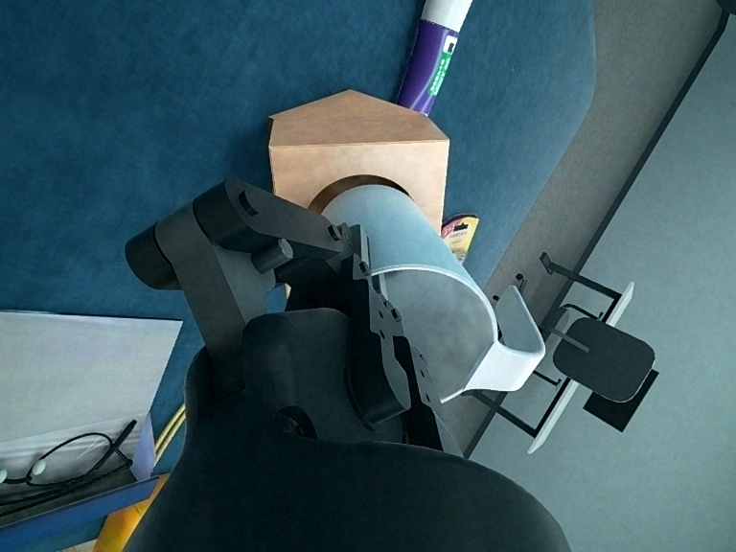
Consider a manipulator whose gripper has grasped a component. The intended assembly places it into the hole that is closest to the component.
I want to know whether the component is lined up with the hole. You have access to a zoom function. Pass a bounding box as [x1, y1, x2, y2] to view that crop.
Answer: [240, 90, 490, 340]
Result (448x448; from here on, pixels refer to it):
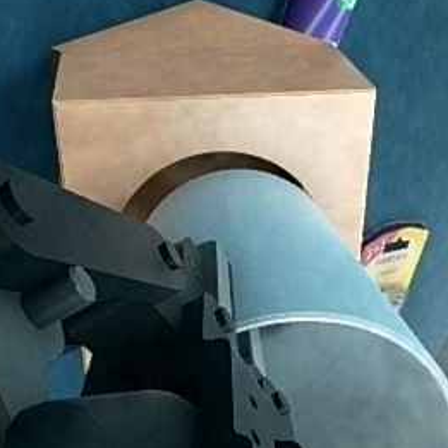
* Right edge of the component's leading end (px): (328, 235)
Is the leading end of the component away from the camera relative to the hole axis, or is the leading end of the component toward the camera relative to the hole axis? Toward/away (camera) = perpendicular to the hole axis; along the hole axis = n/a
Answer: Away
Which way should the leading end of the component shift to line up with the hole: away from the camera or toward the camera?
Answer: Toward
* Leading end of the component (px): (234, 260)
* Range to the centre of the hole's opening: 26.8 cm
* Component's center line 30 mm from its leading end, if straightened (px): (246, 306)
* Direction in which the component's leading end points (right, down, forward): [-0.12, -0.53, 0.84]
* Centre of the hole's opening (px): (219, 254)
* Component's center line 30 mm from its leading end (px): (245, 305)
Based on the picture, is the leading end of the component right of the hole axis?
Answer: Yes
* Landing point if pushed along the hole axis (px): (233, 259)
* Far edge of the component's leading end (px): (254, 338)
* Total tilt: 1°
